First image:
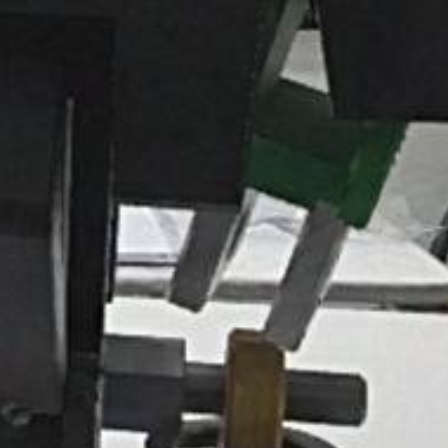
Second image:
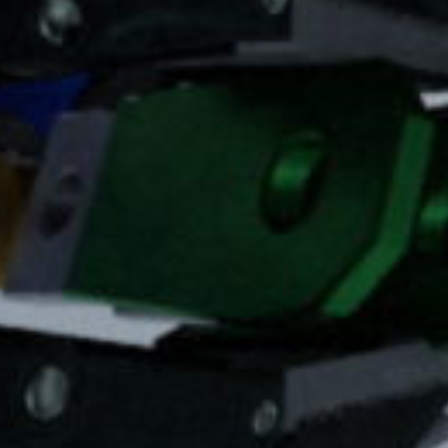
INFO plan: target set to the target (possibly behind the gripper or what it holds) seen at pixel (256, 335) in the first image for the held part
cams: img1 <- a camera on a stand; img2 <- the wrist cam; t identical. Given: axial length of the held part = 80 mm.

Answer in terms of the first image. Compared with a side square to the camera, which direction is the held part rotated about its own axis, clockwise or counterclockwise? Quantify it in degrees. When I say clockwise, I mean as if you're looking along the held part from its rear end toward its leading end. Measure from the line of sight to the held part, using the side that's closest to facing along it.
4 degrees clockwise

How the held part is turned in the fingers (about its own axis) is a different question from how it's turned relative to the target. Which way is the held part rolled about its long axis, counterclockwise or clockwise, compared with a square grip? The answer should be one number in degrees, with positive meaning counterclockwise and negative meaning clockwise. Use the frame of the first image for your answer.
-14

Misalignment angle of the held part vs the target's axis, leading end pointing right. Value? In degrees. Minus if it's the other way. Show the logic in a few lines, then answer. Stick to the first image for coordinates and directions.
Leading end at (247, 294)
30 mm back along its center line: (316, 112)
If it were straight, that would be at (258, 91)
The difference has a component of 57.7 px right
At about 7.41 px/mm, that's 57.7 / 7.41 = 7.8 mm
Its rear end leans asin(7.8 / 30) = 15° that way, so its leading end points left
Answer: -15

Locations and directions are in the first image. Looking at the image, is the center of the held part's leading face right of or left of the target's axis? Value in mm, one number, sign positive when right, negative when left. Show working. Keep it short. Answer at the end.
Leading end at (247, 294), target at (256, 335)
Gap along the axis ≈ 7.1 mm
Pushed straight on, it lands at (244, 340)
Its miss has a component of 11.6 px left
Scale that way ≈ 7.04 px/mm
Offset = 11.6 / 7.04 = 1.6 mm
Answer: -1.6

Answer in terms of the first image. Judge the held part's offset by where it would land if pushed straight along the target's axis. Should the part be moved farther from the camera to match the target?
Yes

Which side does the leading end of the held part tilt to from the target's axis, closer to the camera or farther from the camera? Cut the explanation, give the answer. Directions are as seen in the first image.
farther
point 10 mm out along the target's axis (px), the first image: (260, 270)
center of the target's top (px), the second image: (47, 233)
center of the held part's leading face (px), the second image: (102, 220)
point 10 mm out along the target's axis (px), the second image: (101, 249)
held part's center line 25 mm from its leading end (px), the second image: (202, 216)
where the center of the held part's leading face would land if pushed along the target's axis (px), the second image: (65, 210)

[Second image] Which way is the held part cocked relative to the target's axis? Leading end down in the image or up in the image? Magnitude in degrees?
9 degrees down

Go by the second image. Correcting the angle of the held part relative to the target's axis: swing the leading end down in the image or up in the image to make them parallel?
up

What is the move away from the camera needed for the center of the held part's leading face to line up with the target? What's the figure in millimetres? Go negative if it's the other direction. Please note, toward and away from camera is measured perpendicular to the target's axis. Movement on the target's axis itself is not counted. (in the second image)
-0.8
